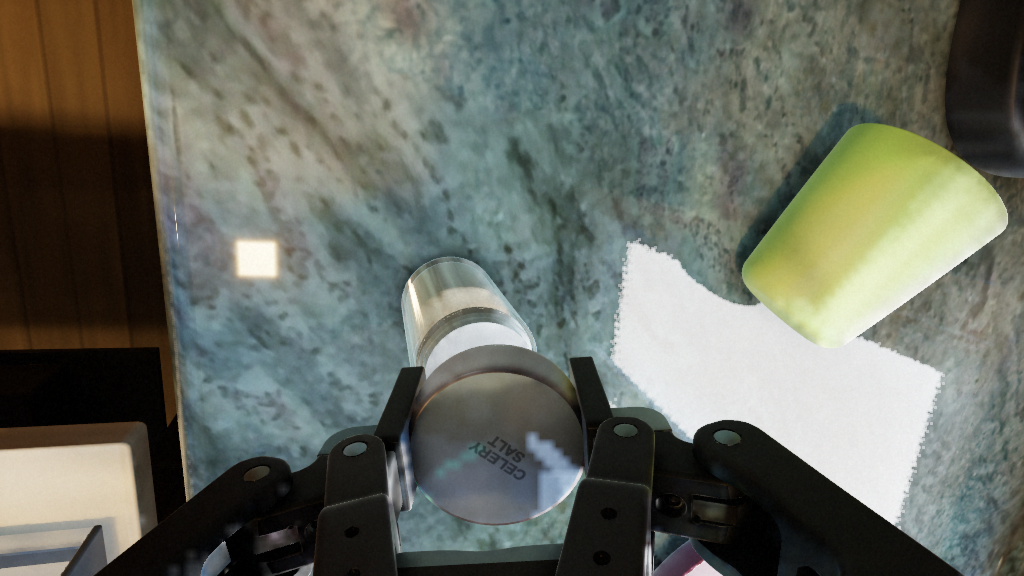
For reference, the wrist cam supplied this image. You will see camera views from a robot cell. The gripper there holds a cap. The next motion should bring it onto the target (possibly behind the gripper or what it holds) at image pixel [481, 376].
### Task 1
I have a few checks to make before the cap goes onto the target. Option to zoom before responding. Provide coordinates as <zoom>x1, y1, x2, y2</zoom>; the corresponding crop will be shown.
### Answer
<zoom>370, 280, 640, 550</zoom>
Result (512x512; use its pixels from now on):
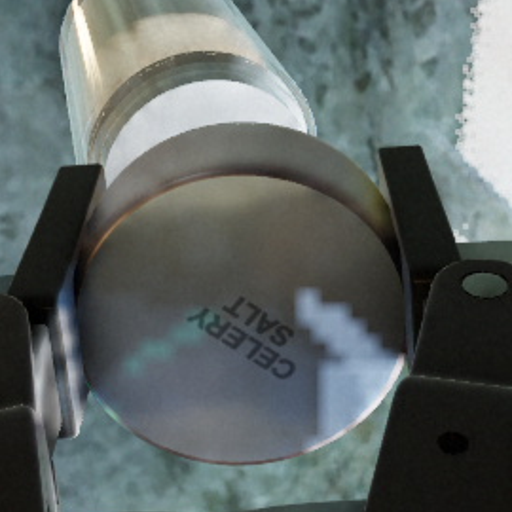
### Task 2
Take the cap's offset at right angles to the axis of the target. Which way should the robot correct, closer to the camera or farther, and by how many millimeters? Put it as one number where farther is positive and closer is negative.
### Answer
+2 mm
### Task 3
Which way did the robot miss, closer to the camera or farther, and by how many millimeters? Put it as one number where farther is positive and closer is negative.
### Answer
-2 mm
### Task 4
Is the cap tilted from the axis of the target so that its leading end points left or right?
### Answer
right
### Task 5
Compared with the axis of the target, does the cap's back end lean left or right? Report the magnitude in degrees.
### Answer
left, 12.1 deg
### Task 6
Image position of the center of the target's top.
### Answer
(210, 182)
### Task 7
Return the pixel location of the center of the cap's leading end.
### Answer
(241, 267)
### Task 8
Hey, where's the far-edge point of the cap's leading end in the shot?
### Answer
(292, 396)
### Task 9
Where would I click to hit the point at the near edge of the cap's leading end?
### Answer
(185, 126)
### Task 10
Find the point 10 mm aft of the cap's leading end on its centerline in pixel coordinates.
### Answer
(240, 306)
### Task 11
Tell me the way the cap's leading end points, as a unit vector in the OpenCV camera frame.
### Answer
[-0.01, -0.28, 0.96]
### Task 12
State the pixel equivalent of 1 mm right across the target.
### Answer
5.8
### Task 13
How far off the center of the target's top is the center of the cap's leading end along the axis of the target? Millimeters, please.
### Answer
32 mm
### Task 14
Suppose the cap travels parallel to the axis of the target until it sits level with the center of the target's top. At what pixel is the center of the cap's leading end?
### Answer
(202, 173)
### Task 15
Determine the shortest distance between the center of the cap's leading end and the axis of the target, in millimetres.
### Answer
2 mm
